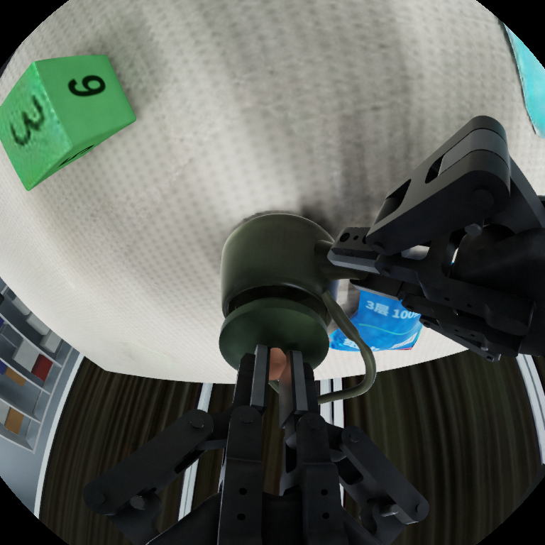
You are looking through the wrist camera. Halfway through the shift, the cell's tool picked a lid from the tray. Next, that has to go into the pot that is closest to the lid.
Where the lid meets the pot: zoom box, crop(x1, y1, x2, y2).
crop(200, 230, 390, 420)
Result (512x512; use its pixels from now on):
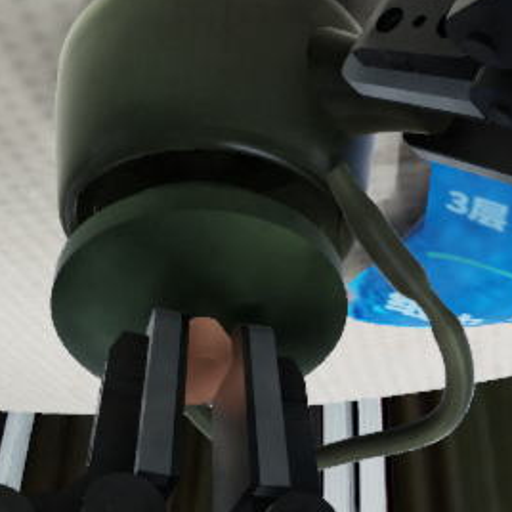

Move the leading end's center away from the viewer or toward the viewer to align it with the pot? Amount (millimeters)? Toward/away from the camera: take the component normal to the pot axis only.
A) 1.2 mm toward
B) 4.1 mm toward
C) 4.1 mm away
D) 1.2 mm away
C

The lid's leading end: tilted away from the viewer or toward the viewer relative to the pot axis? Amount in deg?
away, 14 degrees

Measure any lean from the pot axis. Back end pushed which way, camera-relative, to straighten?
Away from the camera.

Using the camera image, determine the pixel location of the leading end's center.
(199, 276)

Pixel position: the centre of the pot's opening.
(206, 242)

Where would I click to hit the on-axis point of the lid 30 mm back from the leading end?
(197, 379)

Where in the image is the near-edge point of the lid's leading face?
(205, 181)

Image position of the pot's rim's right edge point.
(341, 250)

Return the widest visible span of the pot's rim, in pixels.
272 px

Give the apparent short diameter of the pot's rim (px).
156 px

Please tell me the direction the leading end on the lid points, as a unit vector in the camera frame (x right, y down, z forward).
[0.02, -0.50, 0.86]

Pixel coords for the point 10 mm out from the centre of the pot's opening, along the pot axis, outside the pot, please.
(204, 275)

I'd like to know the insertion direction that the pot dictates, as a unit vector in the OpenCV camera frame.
[0.07, -0.69, 0.72]

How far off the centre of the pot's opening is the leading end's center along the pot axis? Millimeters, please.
12.9 mm

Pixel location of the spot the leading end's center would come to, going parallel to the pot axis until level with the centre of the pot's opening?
(203, 232)

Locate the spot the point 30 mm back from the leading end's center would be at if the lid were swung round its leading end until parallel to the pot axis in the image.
(189, 395)
